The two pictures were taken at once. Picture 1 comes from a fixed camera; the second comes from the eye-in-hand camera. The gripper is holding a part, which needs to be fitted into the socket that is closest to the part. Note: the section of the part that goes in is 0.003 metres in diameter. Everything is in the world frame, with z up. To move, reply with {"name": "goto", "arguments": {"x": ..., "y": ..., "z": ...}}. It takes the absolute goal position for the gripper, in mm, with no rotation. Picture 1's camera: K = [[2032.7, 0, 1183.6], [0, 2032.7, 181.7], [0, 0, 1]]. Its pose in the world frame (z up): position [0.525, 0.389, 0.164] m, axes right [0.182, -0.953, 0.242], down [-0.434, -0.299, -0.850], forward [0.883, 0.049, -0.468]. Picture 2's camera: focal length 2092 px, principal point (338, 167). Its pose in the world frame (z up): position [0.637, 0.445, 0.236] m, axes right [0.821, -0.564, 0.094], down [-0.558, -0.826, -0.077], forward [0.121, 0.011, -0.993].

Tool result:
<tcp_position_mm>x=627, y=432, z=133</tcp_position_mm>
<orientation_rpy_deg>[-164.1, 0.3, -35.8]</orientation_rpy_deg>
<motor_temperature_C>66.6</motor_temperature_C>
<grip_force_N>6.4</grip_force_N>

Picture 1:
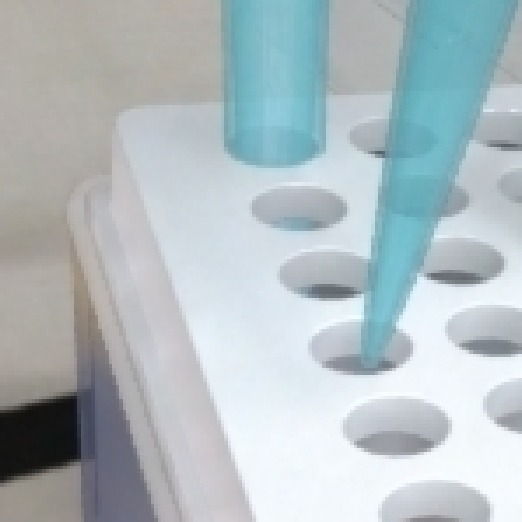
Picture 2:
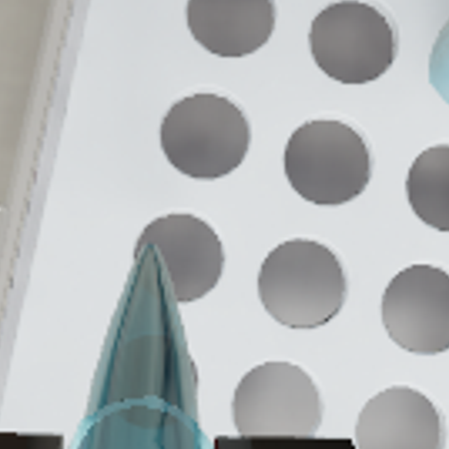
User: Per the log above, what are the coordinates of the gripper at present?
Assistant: x=627, y=432, z=133
